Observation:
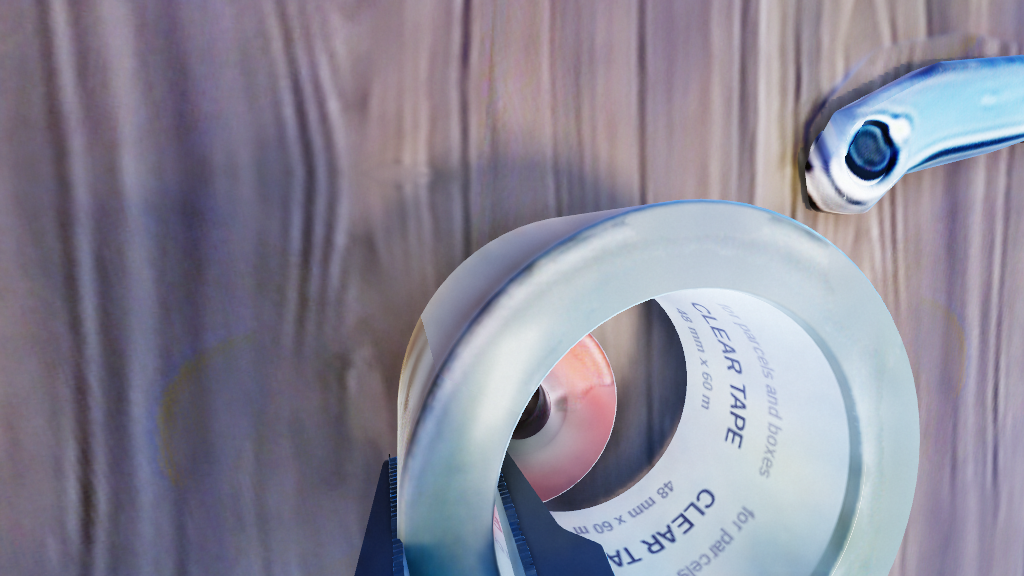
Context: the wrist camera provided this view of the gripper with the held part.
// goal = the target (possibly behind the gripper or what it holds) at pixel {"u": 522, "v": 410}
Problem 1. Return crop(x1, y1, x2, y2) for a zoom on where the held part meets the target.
crop(330, 36, 870, 576)
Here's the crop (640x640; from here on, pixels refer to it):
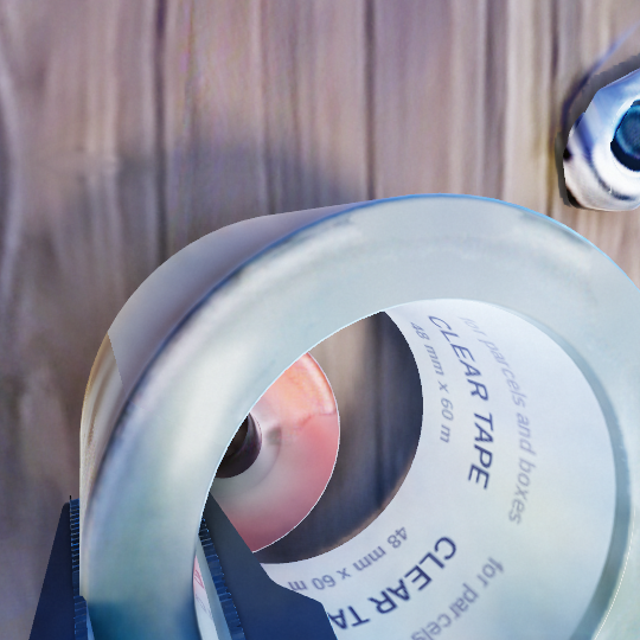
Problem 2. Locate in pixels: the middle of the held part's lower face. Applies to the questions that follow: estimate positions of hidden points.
(293,423)
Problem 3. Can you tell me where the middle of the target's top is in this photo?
(227,443)
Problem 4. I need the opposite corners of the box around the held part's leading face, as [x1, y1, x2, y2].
[82, 214, 472, 621]
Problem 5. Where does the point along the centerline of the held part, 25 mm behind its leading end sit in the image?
(332,456)
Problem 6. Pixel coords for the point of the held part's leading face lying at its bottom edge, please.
(290,618)
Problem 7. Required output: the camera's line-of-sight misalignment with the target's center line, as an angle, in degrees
24°
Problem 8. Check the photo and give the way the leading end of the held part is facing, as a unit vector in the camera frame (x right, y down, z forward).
[-0.23, -0.10, 0.97]
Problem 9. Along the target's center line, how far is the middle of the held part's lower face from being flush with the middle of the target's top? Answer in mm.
2.6 mm
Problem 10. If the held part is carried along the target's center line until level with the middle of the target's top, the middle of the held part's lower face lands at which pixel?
(290,420)
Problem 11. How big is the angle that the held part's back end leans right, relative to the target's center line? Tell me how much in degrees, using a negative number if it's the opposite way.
1
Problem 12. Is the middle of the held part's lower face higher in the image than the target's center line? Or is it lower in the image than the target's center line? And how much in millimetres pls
Higher, 5.3 mm
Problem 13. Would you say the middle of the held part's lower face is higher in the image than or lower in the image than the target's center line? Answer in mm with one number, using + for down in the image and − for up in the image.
-5.3
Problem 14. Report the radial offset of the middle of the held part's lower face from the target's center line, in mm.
19.0 mm
